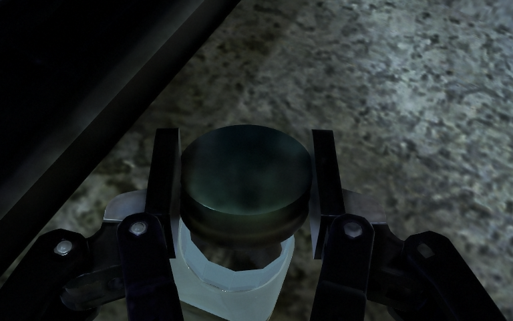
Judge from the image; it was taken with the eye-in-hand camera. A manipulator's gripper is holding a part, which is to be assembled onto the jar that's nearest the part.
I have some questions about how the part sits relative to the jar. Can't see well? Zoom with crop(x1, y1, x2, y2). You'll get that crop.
crop(150, 100, 350, 300)
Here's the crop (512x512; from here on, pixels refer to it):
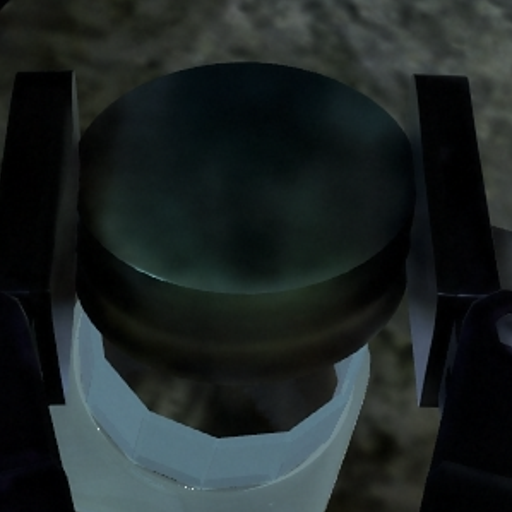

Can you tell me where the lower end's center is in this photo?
(241, 254)

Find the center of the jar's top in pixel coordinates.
(228, 317)

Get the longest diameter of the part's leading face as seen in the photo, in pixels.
337 px

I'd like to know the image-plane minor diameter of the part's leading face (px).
239 px

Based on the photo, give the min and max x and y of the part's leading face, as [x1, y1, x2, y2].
[72, 145, 408, 385]

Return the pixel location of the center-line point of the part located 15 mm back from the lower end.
(242, 168)

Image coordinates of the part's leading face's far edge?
(282, 149)

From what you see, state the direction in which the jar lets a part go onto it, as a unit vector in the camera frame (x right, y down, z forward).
[-0.20, 0.61, 0.77]

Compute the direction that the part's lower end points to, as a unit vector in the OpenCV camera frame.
[-0.02, 0.76, 0.64]

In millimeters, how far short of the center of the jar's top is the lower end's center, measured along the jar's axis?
10.8 mm

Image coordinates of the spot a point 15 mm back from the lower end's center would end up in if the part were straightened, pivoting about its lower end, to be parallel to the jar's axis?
(263, 187)

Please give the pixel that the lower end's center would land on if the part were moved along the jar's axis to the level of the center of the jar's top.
(227, 298)

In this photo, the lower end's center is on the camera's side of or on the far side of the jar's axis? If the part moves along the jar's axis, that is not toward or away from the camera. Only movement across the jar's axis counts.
far side

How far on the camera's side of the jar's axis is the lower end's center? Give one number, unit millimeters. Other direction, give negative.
-2.9

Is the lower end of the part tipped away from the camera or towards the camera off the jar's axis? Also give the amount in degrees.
towards, 9 degrees

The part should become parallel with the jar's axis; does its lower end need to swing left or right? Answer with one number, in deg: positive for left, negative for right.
12

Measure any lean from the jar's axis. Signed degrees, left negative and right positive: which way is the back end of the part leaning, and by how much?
-12°
